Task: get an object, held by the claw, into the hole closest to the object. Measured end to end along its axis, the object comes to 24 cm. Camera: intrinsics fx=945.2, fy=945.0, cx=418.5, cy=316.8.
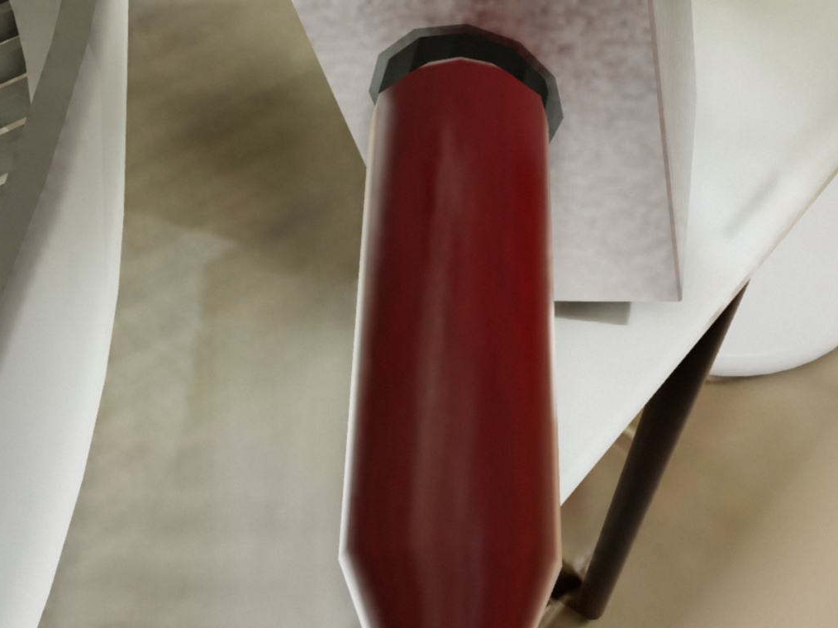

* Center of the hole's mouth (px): (464, 104)
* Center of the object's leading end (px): (459, 97)
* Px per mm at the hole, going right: 8.2
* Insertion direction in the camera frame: [0.21, -0.82, 0.54]
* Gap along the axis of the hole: 1.6 mm
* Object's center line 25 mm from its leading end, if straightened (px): (415, 261)
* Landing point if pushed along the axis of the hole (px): (461, 87)

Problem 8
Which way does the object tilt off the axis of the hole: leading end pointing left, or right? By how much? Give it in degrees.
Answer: 11 degrees left

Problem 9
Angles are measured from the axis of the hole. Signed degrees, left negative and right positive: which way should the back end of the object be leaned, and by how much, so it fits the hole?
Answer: -11°

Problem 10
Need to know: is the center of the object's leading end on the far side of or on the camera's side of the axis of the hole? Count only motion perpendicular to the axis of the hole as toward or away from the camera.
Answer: Camera's side

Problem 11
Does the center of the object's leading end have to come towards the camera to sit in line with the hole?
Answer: No

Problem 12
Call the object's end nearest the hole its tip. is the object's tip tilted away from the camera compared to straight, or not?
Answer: no

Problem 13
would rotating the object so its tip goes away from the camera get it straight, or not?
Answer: yes
